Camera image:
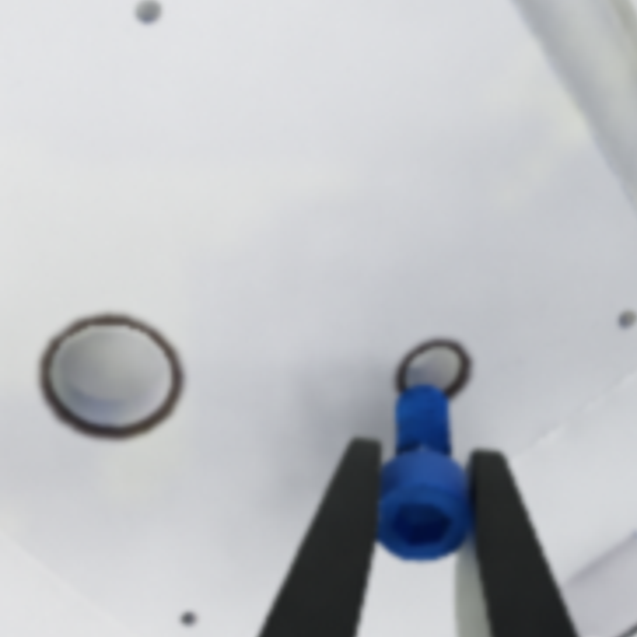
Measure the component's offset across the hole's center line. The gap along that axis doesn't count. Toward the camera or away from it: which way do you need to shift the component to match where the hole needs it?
Away
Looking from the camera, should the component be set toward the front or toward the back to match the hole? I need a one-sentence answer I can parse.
It should be set toward the back.
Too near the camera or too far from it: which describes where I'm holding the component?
Too near the camera.
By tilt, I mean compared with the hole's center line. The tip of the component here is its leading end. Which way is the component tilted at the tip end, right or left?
Right
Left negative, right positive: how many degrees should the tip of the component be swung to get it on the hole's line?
-13°
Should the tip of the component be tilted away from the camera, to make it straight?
No
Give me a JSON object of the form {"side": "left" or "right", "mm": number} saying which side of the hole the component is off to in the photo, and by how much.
{"side": "left", "mm": 3.6}
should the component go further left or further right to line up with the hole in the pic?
further right
